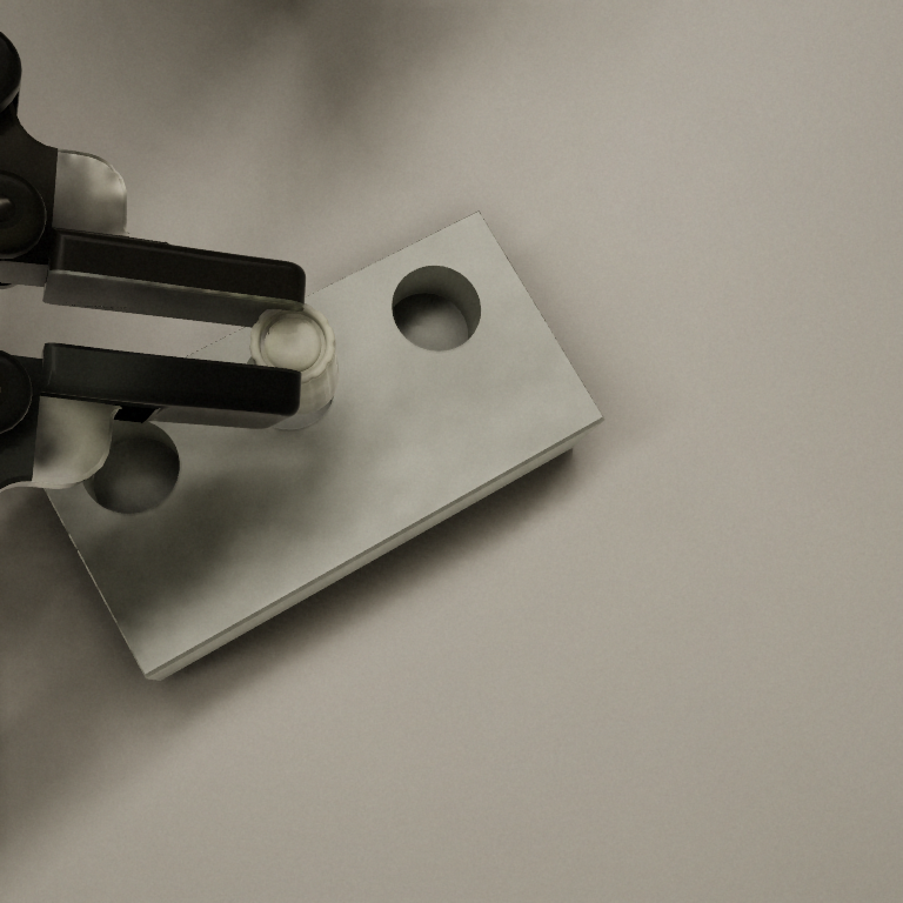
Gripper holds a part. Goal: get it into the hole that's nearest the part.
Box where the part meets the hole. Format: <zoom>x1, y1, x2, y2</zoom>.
<zoom>130, 260, 390, 520</zoom>
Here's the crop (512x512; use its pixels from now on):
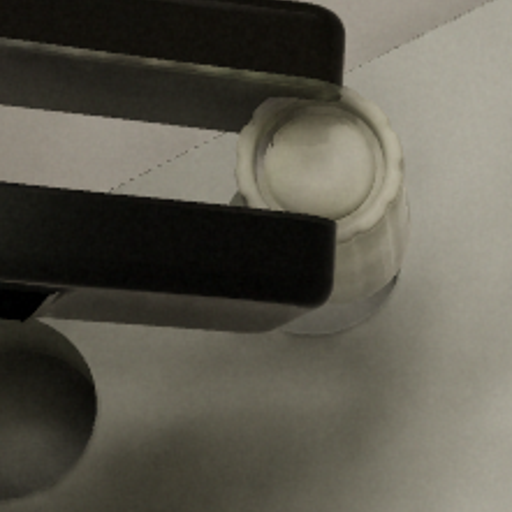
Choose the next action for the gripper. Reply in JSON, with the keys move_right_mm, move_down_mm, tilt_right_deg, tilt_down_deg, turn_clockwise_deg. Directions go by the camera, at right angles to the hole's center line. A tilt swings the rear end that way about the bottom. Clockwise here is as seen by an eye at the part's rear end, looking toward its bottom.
{"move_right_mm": -1.9, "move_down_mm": -4.1, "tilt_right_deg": 3, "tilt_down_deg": -5, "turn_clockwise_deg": 0}
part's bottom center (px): (333, 228)
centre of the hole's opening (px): (311, 245)
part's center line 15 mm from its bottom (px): (326, 195)
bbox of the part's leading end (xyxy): [254, 152, 411, 305]
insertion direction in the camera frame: [-0.15, 0.21, 0.97]
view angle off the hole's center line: 15 degrees
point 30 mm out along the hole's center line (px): (314, 154)
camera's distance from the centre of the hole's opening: 23.0 cm
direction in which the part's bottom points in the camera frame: [-0.09, 0.12, 0.99]
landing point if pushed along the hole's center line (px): (329, 285)
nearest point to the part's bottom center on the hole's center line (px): (313, 184)
